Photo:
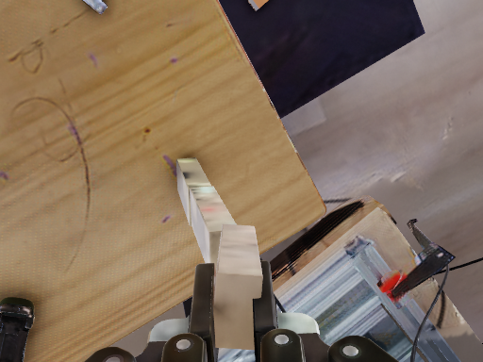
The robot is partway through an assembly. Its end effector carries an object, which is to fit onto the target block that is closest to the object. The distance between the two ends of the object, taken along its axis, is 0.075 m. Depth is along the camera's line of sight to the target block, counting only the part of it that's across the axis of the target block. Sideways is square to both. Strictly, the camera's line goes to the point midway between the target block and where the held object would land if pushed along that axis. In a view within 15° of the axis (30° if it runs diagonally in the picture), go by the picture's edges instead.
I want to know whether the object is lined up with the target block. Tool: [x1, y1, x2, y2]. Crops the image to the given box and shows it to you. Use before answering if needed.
[120, 112, 370, 362]
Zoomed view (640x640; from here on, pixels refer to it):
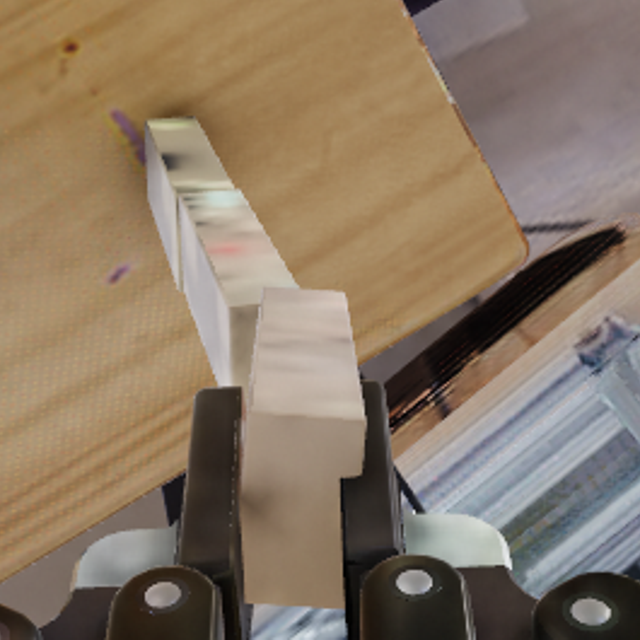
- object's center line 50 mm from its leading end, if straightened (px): x=367, y=496
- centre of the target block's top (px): x=269, y=364

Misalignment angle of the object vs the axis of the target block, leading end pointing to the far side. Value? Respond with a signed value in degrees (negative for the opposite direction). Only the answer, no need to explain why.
13

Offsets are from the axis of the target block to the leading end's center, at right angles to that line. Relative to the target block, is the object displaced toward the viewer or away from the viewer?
Toward the viewer

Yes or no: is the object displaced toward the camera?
Yes

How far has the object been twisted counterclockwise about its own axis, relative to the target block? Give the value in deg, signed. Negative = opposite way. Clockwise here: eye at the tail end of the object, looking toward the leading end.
-7

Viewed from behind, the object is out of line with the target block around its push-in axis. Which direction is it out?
Clockwise

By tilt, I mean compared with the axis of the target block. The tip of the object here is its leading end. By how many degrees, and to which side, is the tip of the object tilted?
6° to the right
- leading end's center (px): x=298, y=356
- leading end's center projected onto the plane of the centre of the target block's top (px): x=287, y=333
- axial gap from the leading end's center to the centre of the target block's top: 10.3 mm
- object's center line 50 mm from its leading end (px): x=301, y=444
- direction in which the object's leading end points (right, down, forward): [-0.02, -0.12, 0.99]

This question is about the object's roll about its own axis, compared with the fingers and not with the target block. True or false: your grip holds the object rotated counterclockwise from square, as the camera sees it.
False
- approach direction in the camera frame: [-0.21, -0.28, 0.94]
